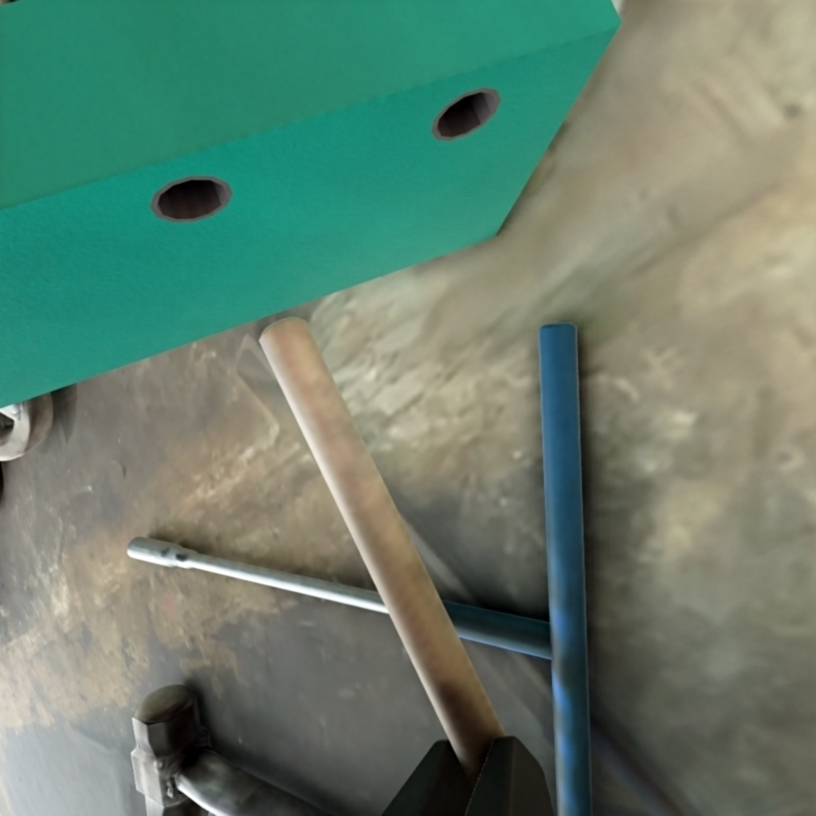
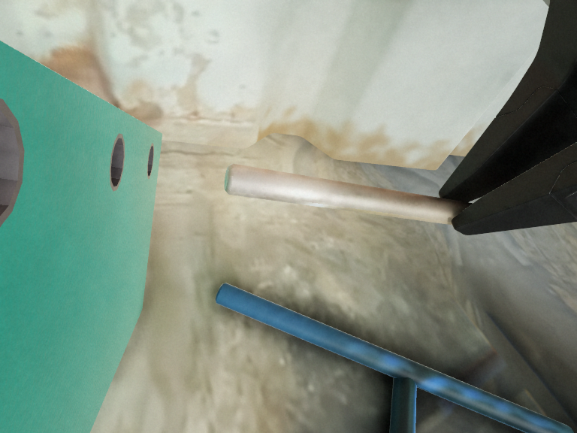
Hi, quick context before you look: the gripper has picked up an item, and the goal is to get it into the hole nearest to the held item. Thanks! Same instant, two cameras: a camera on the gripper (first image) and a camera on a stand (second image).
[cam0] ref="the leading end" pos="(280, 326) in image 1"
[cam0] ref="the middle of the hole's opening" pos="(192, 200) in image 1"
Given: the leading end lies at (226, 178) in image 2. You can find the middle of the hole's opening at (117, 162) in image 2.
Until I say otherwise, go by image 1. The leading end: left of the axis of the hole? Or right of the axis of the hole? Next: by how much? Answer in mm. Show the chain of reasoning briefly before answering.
Leading end at (280, 326), hole at (192, 200)
Gap along the axis ≈ 30.3 mm
Pushed straight in, it lands at (227, 189)
Its miss has a component of 36.6 px right
Scale that way ≈ 5.08 px/mm
Offset = 36.6 / 5.08 = 7.2 mm
=> 7.2 mm right
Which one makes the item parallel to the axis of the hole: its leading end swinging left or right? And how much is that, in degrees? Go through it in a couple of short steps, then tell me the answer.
Leading end at (280, 326)
50 mm back along its center line: (391, 556)
If it were straight, that would be at (372, 565)
The difference has a component of 20.3 px right
At about 5.28 px/mm, that's 20.3 / 5.28 = 3.8 mm
Its tail end leans asin(3.8 / 50) = 4° that way, so its leading end points left
=> 4 degrees right
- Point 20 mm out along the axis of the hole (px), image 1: (226, 290)
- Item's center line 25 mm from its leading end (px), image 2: (299, 189)
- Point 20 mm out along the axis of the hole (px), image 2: (192, 173)
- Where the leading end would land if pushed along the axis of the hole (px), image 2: (123, 162)
